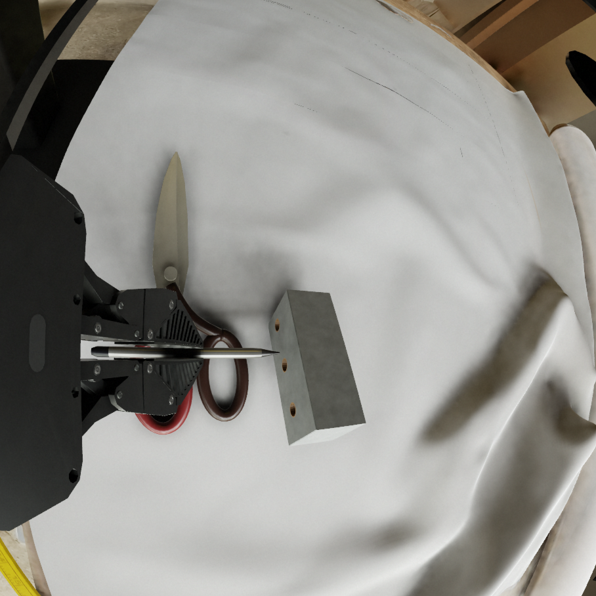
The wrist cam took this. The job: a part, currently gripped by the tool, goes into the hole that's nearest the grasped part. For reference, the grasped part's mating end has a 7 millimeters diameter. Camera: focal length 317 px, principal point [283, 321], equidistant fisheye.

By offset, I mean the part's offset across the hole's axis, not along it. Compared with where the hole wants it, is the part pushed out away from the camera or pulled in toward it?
Pushed out
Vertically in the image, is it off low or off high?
High
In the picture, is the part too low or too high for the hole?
It's too high in the picture.
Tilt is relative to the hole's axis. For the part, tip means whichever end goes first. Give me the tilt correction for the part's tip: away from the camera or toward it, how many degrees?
Away from the camera, 3°
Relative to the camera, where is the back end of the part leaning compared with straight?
Away from the camera
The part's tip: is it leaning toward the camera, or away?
toward
